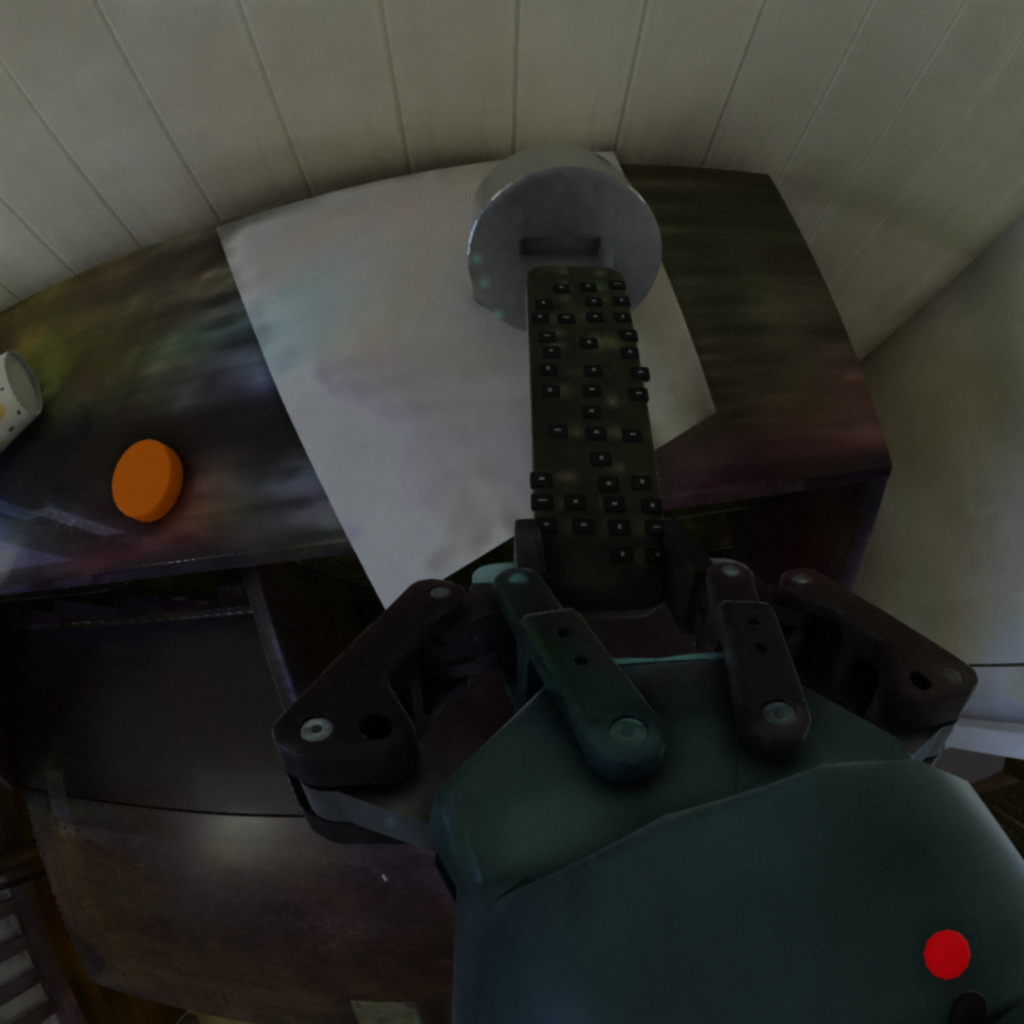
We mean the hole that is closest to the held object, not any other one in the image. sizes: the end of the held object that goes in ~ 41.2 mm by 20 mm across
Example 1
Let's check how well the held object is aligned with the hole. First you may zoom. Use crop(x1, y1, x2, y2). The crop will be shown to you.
crop(380, 130, 850, 600)
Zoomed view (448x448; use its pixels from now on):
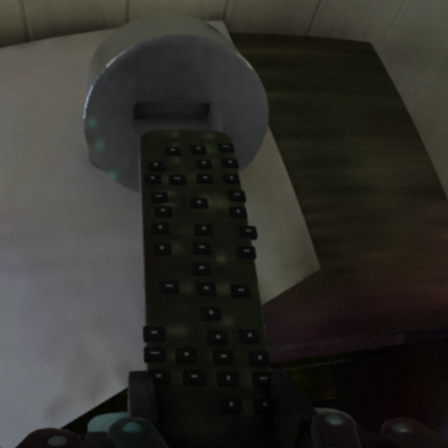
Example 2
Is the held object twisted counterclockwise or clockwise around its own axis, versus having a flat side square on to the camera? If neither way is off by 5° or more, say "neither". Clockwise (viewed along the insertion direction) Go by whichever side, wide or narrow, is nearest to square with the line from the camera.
Clockwise
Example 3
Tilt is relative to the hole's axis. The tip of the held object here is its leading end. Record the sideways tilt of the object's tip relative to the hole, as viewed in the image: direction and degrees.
Right, 8°
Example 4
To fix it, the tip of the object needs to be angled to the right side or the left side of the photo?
It needs to be angled to the left side.
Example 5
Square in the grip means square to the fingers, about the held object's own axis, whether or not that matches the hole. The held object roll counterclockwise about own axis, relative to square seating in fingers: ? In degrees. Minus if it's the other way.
1
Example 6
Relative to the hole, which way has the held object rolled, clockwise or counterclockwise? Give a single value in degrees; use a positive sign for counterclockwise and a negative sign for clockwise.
1
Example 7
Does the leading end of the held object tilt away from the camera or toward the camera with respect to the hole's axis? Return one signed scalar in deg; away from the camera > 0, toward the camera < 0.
-14
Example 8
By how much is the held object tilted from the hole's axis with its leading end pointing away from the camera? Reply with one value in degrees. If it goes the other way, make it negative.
-14
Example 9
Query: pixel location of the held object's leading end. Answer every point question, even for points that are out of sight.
(183, 142)
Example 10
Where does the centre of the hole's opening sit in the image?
(178, 122)
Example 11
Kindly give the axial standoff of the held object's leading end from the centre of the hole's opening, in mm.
21.6 mm
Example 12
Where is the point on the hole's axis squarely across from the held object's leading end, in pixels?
(184, 142)
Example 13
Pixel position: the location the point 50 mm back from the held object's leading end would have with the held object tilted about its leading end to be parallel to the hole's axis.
(202, 202)
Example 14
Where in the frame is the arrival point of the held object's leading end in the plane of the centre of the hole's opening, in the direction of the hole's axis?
(177, 123)
